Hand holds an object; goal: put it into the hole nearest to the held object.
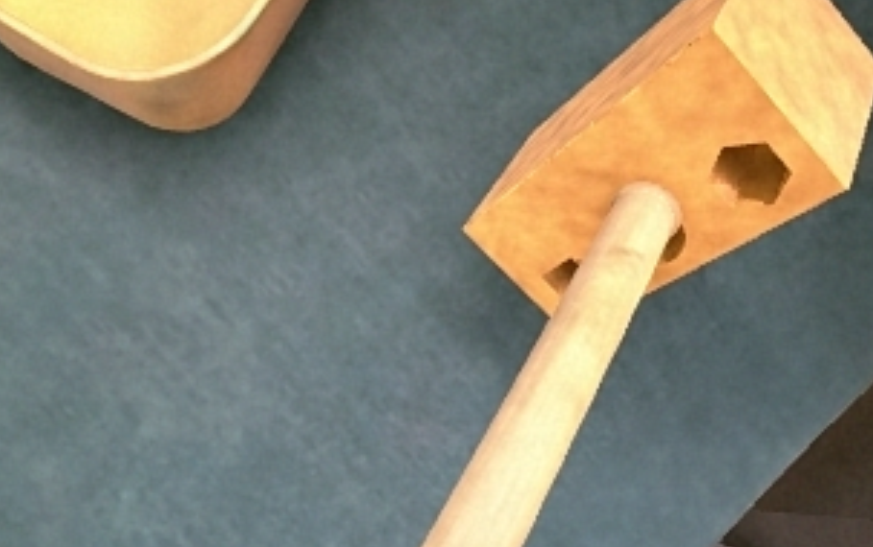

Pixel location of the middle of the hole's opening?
[648, 235]

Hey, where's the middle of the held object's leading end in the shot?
[644, 213]

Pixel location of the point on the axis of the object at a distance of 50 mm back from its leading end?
[571, 353]

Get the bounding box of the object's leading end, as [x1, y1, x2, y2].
[609, 182, 681, 243]

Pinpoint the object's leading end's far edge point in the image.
[631, 239]

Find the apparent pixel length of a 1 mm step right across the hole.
4.1

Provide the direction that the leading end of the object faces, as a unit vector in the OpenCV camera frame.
[0.46, -0.70, 0.55]

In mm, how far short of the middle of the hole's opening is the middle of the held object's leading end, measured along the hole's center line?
1.8 mm

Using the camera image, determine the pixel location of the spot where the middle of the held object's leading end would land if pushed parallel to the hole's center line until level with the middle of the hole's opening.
[647, 209]

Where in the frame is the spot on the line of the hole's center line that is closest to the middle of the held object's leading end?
[646, 240]

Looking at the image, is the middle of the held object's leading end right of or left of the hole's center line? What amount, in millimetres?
left, 3.3 mm

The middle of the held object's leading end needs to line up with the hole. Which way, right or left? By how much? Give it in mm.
right, 3.3 mm

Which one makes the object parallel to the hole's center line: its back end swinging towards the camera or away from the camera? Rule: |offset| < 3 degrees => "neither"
neither

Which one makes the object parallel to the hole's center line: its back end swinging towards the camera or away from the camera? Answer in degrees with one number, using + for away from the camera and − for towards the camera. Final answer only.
0

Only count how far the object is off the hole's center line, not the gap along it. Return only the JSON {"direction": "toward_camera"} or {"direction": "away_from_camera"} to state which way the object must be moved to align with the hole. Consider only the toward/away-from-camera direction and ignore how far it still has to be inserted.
{"direction": "away_from_camera"}

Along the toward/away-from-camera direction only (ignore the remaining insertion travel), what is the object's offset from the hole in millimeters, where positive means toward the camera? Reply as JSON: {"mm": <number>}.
{"mm": 6.9}
